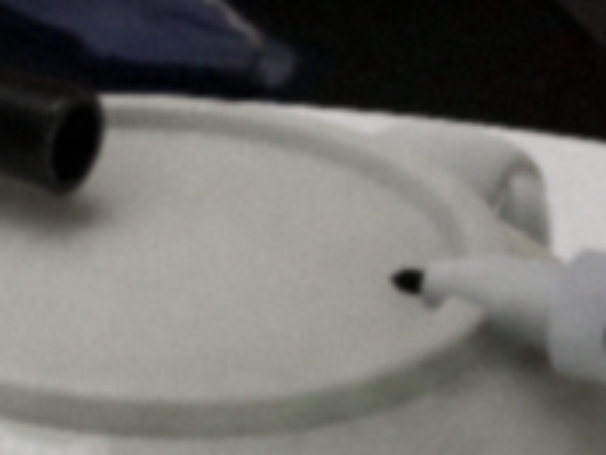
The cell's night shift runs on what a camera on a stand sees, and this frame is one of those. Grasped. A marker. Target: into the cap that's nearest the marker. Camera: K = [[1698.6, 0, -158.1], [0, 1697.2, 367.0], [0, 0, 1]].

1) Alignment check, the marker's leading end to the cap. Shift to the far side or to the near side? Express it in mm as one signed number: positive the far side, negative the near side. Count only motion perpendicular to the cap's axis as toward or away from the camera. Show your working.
Leading end at x=388, y=277, cap at x=74, y=143
Gap along the axis ≈ 28.9 mm
Pushed straight in, it lands at x=105, y=190
Its miss has a component of 43.5 px to the far side
Scale that way ≈ 5.43 px/mm
Offset = 43.5 / 5.43 = 8.0 mm
Final answer: -8.0
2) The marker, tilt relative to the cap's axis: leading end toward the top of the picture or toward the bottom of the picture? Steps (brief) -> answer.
Leading end at x=388, y=277
10 mm back along its center line: x=501, y=297
If it were straight, that would be at x=502, y=311
The difference has a component of 13.6 px toward the top of the picture
At about 12.36 px/mm, that's 13.6 / 12.36 = 1.1 mm
Its tail end leans asin(1.1 / 10) = 6° that way, so its leading end points toward the bottom of the picture
Final answer: down
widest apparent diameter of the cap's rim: 82 px
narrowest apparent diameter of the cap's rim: 42 px
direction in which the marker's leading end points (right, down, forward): [-0.71, -0.20, 0.67]
